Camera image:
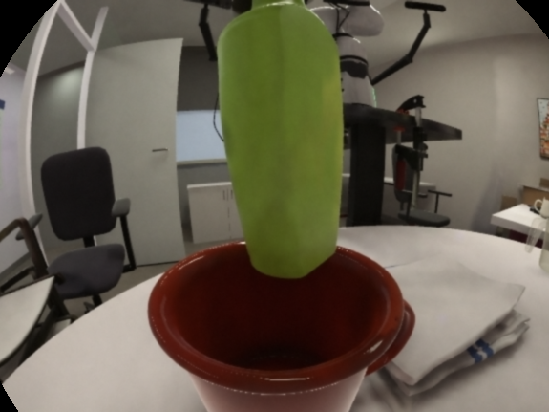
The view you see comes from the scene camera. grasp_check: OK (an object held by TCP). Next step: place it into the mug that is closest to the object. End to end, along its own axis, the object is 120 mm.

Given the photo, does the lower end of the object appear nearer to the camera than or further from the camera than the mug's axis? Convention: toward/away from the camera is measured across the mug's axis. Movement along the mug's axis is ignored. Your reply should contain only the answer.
Further
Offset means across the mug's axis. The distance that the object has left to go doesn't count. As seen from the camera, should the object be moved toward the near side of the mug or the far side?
near
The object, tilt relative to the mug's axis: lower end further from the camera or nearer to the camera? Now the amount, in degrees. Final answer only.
2° further
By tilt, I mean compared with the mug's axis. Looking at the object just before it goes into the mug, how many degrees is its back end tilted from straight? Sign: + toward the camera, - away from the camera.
+2°
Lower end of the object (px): [295, 257]
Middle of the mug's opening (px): [274, 277]
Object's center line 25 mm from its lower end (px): [291, 190]
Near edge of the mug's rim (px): [267, 372]
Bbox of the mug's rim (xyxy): [158, 239, 392, 369]
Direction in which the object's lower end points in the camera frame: [0.07, 0.95, 0.31]
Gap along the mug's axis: 0.0056 m
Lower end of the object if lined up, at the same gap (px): [274, 263]
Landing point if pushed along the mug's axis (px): [294, 270]
